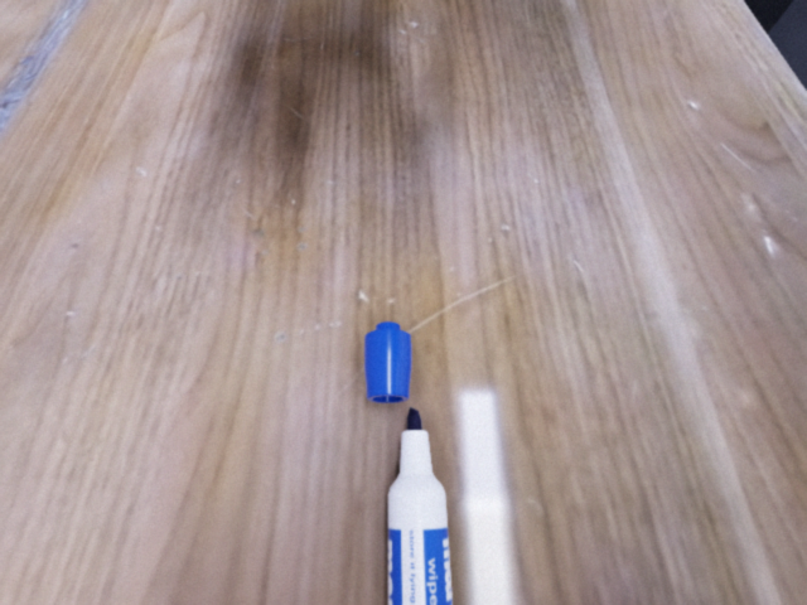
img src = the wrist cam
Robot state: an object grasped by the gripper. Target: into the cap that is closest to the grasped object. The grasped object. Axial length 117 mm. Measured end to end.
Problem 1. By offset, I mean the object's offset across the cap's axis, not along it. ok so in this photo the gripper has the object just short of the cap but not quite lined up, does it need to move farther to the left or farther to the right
farther to the left
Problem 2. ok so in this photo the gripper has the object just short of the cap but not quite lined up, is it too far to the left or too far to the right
too far to the right
